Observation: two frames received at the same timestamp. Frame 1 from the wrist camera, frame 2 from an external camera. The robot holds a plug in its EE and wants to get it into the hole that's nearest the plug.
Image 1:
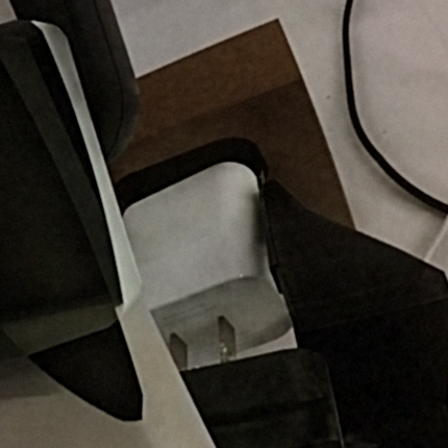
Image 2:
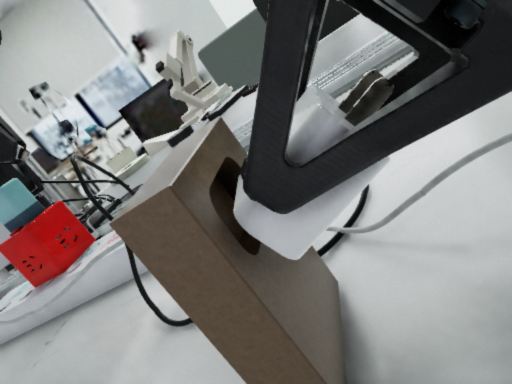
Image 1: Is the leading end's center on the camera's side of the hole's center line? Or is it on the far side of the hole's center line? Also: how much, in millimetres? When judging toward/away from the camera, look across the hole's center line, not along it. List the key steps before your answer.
Image 1: leading end at (196, 215), hole at (192, 182)
Image 2: leading end at (267, 213), hole at (241, 202)
Let g be the gap along the axis, d the offset away from image 1's camera, and s the offset to the right in image 1
s ≈ -0.4 mm
In image 1 it looks 9.9 mm out along the axis: 0.83 g + 0.56 d = 9.9
In image 2 it looks 8.0 mm across the axis (down is positive): 1.0 d + 0.03 s = 8.0
Solving: g = 6.5 mm, d = 8.0 mm
Answer: far side, 8.0 mm
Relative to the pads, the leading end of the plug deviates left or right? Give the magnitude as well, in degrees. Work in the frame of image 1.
0°
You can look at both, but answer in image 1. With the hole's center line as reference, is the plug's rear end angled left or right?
left
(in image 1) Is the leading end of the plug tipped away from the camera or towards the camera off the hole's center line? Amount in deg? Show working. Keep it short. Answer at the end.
If it were straight, the plug would be seen about 60° from end-on
It's seen about 41° from end-on
Its rear end leans 60 - 41 = 19° towards the camera, so its leading end points away from the camera
Answer: away, 19°
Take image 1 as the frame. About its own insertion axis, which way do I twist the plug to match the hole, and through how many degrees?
Clockwise, through 4 degrees.
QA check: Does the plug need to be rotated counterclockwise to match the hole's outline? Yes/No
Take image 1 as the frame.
No
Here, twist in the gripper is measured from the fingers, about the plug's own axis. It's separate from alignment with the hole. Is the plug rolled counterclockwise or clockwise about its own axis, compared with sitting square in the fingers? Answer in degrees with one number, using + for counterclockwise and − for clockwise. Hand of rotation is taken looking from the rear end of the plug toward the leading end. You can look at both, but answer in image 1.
11
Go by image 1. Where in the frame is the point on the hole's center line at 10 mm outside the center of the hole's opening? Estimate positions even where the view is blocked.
(197, 211)
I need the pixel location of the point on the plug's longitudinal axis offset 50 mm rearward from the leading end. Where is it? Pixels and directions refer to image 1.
(203, 359)
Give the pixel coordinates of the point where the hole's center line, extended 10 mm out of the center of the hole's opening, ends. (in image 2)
(264, 188)
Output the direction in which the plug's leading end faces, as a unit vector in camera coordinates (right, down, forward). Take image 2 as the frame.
[-0.59, 0.73, 0.35]
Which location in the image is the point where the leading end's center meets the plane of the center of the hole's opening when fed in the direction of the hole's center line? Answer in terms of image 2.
(252, 222)
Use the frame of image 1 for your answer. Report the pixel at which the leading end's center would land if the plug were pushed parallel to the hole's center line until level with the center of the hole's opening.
(193, 197)
